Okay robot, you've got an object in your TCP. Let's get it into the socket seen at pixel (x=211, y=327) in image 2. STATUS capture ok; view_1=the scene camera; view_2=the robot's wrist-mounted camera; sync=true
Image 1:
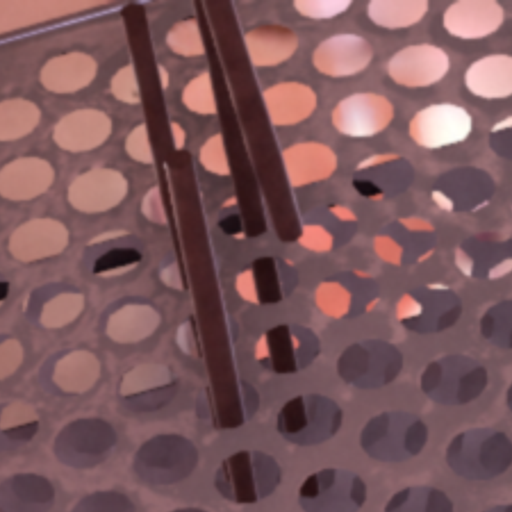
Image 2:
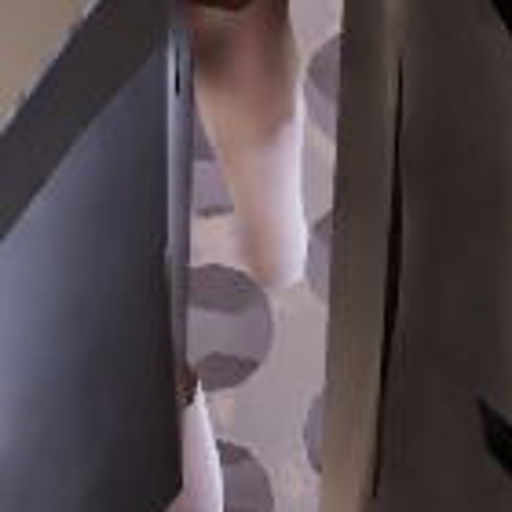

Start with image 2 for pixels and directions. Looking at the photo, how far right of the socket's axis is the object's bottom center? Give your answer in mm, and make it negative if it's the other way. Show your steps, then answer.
Bottom at (277, 261), socket at (211, 327)
Gap along the axis ≈ 24.3 mm
Pushed straight in, it lands at (280, 324)
Its miss has a component of 69.1 px right
Scale that way ≈ 15.98 px/mm
Offset = 69.1 / 15.98 = 4.3 mm
Answer: 4.3

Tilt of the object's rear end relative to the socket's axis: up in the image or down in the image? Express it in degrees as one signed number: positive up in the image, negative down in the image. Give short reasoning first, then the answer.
Bottom at (277, 261)
50 mm back along its center line: (263, 178)
If it were straight, that would be at (267, 79)
The difference has a component of 98.4 px down in the image
At about 22.15 px/mm, that's 98.4 / 22.15 = 4.4 mm
Its rear end leans asin(4.4 / 50) = 5° that way, so its bottom points up in the image
Answer: -5

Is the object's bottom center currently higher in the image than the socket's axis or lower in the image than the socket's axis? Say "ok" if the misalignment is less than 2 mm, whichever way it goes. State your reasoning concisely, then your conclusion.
Bottom at (277, 261), socket at (211, 327)
Gap along the axis ≈ 24.3 mm
Pushed straight in, it lands at (280, 324)
Its miss has a component of 3.3 px up in the image
Scale that way ≈ 15.94 px/mm
Offset = 3.3 / 15.94 = 0.2 mm
Answer: ok

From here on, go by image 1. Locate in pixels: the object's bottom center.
(289, 231)

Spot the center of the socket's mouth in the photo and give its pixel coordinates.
(288, 348)

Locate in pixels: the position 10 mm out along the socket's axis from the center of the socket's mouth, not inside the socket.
(277, 296)

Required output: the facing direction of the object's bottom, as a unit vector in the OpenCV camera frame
[0.28, 0.55, 0.79]

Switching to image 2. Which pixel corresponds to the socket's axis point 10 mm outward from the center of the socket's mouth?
(207, 303)

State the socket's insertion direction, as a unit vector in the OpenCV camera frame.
[0.01, 0.27, 0.96]

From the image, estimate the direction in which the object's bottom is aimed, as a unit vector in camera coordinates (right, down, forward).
[0.01, 0.18, 0.98]

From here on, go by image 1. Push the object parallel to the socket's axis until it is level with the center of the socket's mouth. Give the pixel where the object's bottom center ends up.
(314, 364)

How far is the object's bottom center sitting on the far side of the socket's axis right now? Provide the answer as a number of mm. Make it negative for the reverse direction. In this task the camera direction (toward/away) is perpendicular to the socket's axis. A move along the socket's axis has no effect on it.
-3.2

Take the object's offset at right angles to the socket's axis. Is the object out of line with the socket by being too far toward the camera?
Yes
